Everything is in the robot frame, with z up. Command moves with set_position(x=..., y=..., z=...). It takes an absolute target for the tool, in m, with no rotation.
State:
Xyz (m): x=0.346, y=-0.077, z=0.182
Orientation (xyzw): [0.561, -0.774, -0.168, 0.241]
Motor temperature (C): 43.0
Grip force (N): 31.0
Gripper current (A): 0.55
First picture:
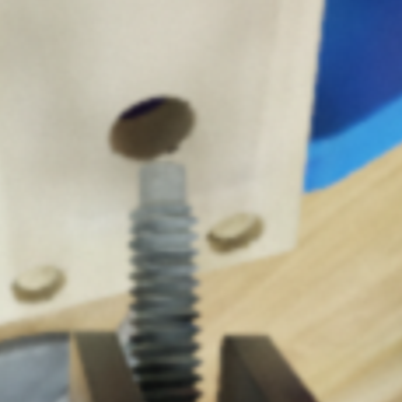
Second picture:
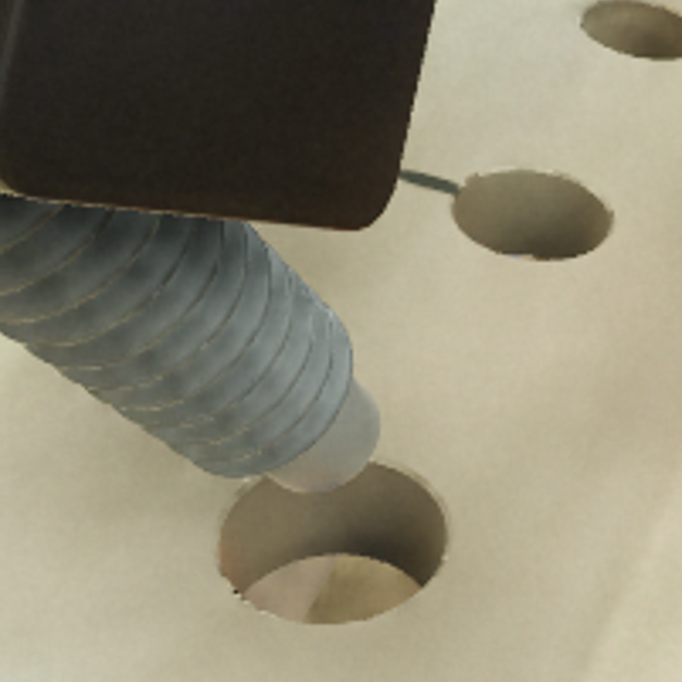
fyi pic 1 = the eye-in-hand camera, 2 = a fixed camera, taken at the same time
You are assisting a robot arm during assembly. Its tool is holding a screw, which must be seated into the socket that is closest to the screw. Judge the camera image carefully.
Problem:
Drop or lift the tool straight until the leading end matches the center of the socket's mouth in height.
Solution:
set_position(x=0.346, y=-0.077, z=0.174)
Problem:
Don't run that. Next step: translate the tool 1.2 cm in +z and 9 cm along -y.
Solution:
set_position(x=0.346, y=-0.167, z=0.194)
